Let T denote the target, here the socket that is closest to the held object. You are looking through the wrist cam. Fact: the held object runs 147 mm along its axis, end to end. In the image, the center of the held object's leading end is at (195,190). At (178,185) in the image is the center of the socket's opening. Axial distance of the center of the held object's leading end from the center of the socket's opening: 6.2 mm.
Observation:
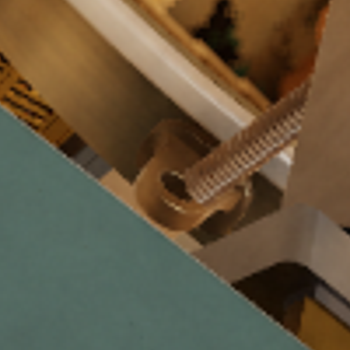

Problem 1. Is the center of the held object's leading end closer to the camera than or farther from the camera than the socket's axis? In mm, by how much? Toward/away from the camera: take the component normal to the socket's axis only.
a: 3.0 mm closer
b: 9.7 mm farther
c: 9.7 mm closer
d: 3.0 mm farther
c
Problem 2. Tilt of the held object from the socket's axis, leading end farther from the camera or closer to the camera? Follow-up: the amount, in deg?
3 degrees farther
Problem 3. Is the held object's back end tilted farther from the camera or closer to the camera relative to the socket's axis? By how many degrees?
3 degrees closer
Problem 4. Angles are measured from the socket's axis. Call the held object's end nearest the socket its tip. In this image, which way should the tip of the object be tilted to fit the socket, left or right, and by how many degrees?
Right, 15 degrees
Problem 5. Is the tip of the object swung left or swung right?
It's swung left.
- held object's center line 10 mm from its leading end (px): (241,155)
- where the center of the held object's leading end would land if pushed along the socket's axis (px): (173,219)
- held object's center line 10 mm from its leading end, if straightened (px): (230,142)
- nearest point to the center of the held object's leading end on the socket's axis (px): (198,157)
